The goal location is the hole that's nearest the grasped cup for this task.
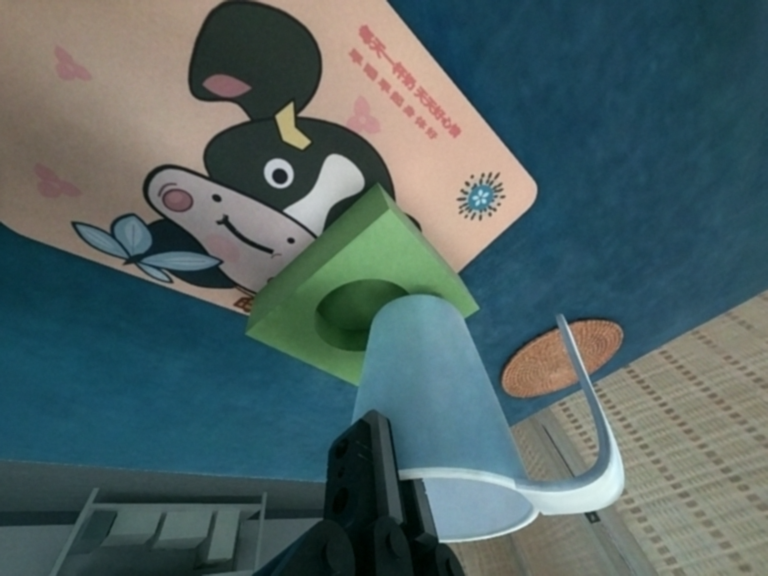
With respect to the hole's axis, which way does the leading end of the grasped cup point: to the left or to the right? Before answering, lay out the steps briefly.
Leading end at x=417, y=328
50 mm back along its center line: x=423, y=393
If it were straight, that would be at x=441, y=396
The difference has a component of 17.1 px to the left
At about 1.84 px/mm, that's 17.1 / 1.84 = 9.3 mm
Its tail end leans asin(9.3 / 50) = 11° that way, so its leading end points to the right
Answer: right
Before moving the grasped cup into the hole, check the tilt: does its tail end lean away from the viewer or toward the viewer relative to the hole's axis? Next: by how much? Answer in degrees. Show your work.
If it were straight, the grasped cup would be seen about 51° from end-on
It's seen about 45° from end-on
Its tail end leans 51 - 45 = 6° toward the viewer, so its leading end points away from the viewer
Answer: toward, 6°
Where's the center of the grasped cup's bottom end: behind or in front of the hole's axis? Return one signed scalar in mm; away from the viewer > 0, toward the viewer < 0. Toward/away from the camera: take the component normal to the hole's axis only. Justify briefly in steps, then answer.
Leading end at x=417, y=328, hole at x=365, y=319
Gap along the axis ≈ 7.1 mm
Pushed straight in, it lands at x=414, y=320
Its miss has a component of 14.2 px away from the viewer
Scale that way ≈ 0.99 px/mm
Offset = 14.2 / 0.99 = 14.3 mm
Answer: 14.3
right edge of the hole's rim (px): x=415, y=305
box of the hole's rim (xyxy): [313, 278, 415, 351]
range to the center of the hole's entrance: 18.8 cm
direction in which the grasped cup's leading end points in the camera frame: [0.03, -0.59, 0.81]
